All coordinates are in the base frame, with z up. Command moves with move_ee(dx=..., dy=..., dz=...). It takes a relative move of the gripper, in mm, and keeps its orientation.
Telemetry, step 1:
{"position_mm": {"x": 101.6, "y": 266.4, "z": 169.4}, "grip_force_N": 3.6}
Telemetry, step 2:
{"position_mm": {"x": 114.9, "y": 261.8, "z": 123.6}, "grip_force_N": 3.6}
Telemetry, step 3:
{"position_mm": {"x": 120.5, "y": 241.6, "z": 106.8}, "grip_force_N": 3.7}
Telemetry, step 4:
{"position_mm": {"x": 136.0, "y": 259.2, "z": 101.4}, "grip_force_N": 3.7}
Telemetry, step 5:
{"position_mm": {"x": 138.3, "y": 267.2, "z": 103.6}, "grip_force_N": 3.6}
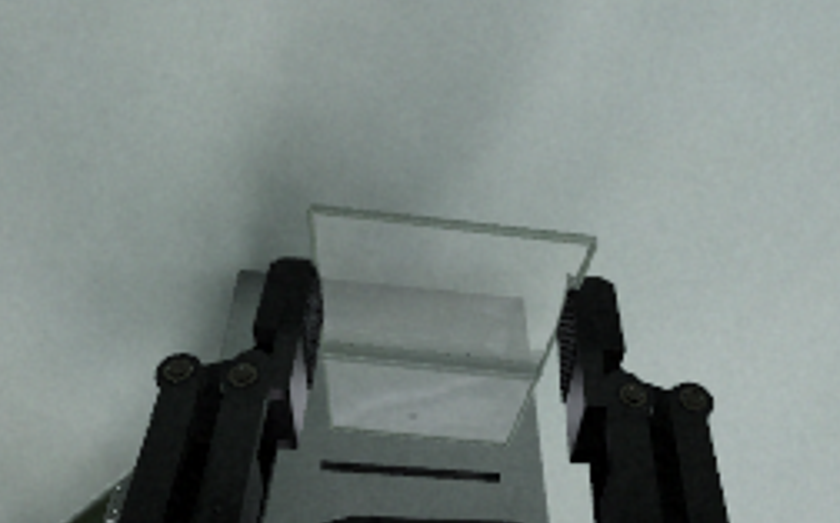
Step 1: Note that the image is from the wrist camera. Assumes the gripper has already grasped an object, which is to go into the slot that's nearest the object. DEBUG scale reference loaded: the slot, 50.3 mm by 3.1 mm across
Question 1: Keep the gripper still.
move_ee(dx=0.0, dy=0.0, dz=0.0)
